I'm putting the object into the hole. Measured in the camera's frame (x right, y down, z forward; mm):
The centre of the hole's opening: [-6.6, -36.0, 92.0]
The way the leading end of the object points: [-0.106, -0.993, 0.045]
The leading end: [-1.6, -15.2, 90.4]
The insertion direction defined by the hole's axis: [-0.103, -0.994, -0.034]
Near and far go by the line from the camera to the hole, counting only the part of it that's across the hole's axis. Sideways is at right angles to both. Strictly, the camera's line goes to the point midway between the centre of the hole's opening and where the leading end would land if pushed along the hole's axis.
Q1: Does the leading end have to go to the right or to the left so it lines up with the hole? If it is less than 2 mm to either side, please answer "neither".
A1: left
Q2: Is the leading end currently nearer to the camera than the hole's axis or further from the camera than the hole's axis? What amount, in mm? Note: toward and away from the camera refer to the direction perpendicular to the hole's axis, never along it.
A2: nearer, 2.4 mm
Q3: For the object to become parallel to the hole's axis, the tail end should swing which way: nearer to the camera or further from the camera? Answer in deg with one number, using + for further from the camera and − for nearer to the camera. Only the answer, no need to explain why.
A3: 4.6
